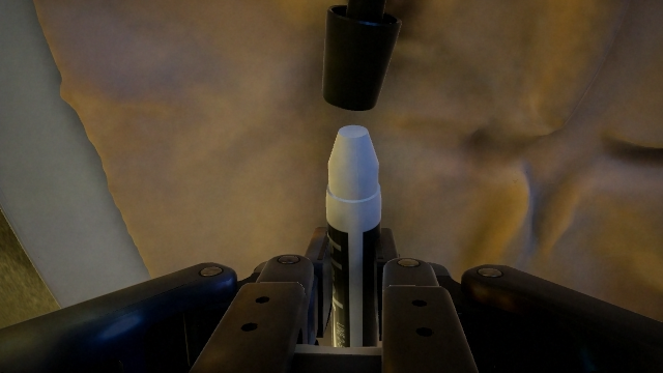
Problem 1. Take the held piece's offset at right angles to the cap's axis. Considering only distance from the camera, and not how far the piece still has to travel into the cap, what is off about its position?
It is too close to the camera
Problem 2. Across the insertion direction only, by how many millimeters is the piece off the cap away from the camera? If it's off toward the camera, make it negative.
-9.8 mm
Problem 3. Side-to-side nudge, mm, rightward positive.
-2.7 mm
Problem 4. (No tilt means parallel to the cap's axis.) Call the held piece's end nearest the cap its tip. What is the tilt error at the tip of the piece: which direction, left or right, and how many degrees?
Left, 11°
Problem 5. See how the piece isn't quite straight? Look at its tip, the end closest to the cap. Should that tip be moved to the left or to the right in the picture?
Right
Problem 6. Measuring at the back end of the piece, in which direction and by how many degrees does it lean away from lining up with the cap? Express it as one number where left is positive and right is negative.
-11°
